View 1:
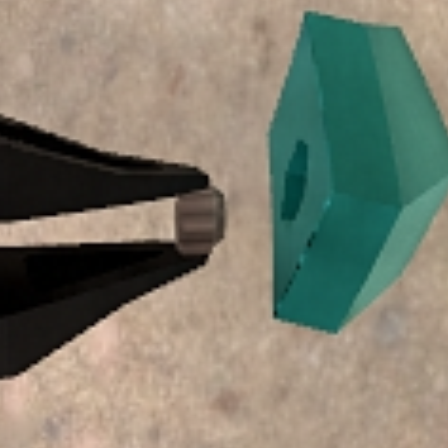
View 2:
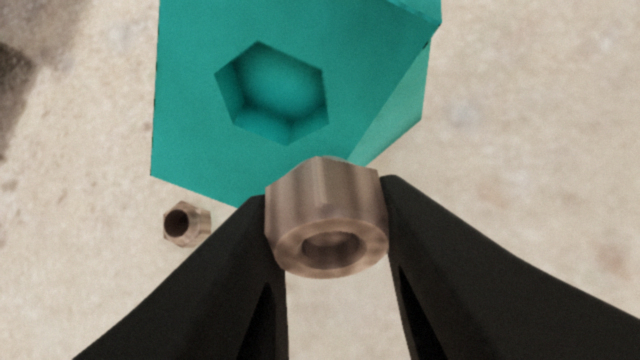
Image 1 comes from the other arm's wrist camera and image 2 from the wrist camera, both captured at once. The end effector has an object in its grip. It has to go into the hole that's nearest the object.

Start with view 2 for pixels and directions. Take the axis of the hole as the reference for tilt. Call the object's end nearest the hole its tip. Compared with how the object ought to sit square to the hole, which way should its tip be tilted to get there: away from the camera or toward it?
Toward it
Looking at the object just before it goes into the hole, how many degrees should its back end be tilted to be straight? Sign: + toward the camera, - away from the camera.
-5°
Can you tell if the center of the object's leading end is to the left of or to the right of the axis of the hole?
right
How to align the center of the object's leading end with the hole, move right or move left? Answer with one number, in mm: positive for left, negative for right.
14.8
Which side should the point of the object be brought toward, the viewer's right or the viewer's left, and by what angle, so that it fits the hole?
The viewer's right, 14°
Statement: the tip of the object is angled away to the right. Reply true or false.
false
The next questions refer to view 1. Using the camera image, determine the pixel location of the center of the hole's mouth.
(294, 184)
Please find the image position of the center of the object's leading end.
(223, 216)
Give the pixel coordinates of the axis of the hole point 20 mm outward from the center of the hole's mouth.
(237, 170)
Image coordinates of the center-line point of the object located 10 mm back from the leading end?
(193, 217)
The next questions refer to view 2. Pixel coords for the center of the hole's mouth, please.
(273, 99)
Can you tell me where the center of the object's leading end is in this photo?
(323, 180)
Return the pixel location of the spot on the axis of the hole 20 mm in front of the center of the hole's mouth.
(245, 163)
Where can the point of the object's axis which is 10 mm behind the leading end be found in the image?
(328, 223)
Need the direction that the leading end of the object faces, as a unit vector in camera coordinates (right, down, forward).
[-0.08, -0.74, 0.66]
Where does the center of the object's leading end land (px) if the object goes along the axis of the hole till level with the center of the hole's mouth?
(339, 113)
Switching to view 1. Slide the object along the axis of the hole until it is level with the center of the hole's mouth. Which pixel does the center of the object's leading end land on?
(280, 229)
